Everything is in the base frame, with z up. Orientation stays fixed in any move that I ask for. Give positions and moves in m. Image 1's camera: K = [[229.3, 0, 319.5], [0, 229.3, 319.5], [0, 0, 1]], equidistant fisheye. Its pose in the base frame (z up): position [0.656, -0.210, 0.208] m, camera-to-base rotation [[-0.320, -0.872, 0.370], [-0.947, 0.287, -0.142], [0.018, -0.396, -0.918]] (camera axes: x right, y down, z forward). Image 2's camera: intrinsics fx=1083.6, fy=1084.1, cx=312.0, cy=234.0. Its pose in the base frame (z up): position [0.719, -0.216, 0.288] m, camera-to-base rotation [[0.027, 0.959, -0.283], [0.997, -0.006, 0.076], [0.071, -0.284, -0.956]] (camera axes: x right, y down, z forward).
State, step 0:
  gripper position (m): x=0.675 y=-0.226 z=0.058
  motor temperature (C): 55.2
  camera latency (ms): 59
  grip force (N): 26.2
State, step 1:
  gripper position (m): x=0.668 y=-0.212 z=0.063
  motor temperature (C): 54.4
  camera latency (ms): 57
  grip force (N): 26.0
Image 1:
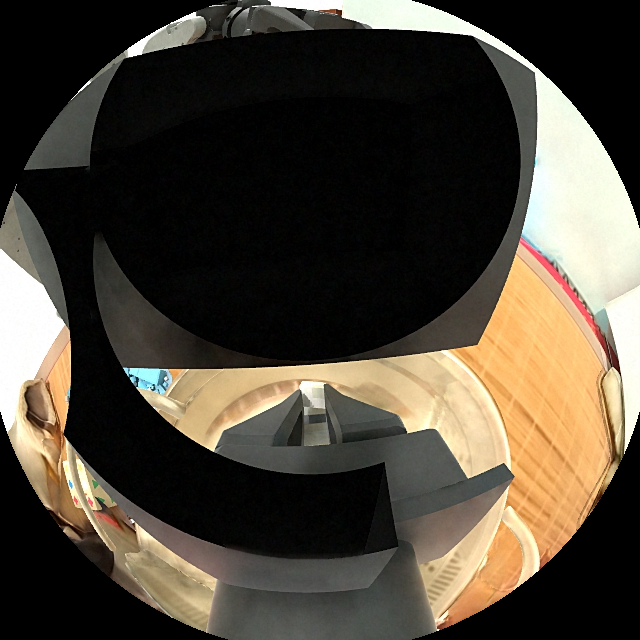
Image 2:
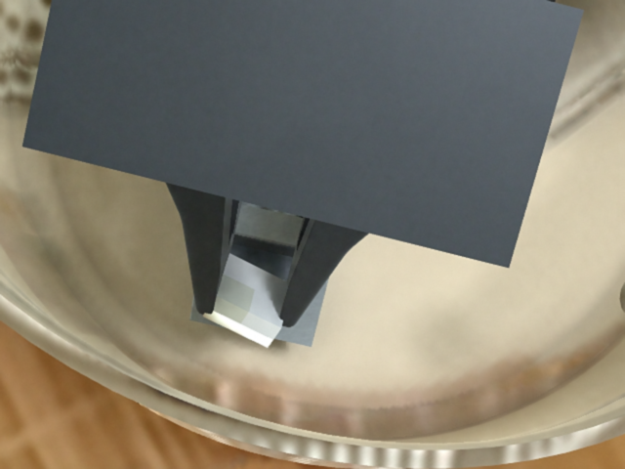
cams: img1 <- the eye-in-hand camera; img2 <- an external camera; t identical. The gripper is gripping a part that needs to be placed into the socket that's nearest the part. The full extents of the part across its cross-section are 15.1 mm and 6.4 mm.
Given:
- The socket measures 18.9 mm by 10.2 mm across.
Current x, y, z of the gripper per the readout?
x=0.668 y=-0.212 z=0.063
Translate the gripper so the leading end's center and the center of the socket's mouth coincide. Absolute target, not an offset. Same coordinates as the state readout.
x=0.659 y=-0.209 z=0.046
